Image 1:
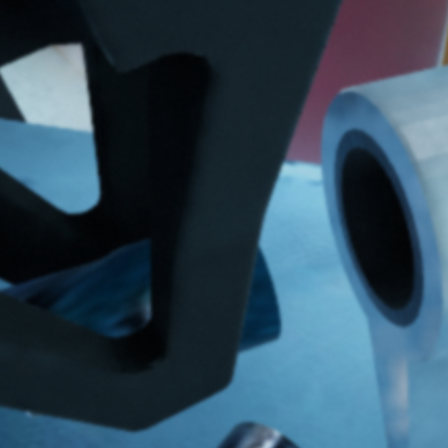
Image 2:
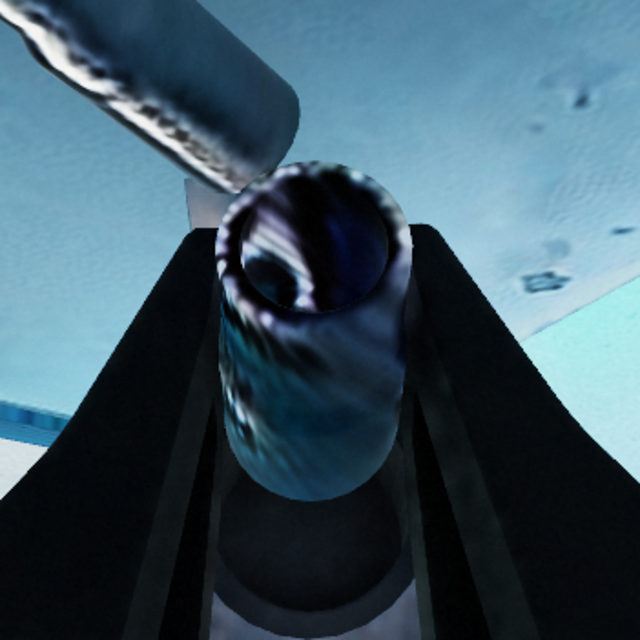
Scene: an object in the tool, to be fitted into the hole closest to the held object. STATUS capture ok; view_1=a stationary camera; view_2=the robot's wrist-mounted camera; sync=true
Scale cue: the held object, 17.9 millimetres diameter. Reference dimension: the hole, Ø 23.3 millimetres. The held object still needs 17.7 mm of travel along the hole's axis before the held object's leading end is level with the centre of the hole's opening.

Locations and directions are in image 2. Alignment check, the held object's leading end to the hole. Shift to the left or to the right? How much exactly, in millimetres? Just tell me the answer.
0.2 mm right

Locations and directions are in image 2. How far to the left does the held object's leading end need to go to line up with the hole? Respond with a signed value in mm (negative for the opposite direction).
-0.2

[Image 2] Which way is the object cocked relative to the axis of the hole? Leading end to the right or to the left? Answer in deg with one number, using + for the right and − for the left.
1

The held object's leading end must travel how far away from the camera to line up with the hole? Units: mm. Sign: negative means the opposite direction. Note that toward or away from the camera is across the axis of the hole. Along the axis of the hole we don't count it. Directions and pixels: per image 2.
-2.3

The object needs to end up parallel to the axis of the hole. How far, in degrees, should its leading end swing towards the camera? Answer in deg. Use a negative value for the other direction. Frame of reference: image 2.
-2

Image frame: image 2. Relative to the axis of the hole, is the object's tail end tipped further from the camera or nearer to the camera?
Further

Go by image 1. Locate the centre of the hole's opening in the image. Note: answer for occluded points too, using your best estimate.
[375, 230]

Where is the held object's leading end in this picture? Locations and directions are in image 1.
[256, 276]

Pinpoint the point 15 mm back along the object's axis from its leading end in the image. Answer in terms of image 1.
[148, 311]

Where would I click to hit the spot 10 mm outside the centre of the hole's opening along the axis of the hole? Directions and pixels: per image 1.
[309, 249]

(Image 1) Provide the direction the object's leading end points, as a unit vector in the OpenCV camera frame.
[0.90, -0.31, 0.30]

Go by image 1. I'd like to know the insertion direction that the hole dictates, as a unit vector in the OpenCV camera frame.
[0.90, -0.29, 0.32]

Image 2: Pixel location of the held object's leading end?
[311, 410]

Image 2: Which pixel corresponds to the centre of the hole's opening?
[310, 493]

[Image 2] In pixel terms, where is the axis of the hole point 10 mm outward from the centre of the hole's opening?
[311, 460]

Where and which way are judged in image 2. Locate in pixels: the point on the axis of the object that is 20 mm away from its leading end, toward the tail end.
[313, 315]

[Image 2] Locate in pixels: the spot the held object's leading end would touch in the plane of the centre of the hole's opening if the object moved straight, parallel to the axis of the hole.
[309, 472]

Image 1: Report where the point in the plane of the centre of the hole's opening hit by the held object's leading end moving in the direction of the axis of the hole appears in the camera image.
[374, 242]
